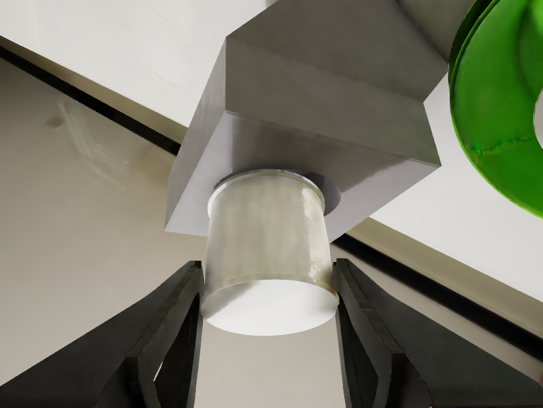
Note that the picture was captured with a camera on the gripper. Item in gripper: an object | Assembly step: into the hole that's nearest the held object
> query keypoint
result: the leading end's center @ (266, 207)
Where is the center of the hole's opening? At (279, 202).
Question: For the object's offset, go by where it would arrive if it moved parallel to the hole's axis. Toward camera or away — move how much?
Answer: 4.4 mm away from the camera.
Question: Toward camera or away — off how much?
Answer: 4.4 mm toward the camera.
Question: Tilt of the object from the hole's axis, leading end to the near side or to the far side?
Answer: far side
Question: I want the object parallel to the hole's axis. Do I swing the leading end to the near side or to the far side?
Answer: near side
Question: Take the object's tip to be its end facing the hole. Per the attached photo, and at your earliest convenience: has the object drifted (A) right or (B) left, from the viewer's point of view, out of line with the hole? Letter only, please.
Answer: B
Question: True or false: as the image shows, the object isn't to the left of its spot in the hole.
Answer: False
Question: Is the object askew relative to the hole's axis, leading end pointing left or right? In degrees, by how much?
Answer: 0 deg
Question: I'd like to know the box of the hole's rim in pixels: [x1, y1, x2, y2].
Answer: [218, 169, 341, 228]
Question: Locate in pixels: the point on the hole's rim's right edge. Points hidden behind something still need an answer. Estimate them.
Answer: (340, 199)
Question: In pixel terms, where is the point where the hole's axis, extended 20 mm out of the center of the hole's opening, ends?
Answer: (282, 245)
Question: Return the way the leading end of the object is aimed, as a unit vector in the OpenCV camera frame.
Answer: [-0.03, -0.79, 0.62]
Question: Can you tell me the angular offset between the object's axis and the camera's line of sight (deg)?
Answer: 53
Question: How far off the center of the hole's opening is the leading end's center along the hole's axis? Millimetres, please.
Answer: 4.4 mm
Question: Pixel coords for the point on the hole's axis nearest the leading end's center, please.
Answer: (280, 211)
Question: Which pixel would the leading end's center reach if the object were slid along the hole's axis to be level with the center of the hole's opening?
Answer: (265, 198)
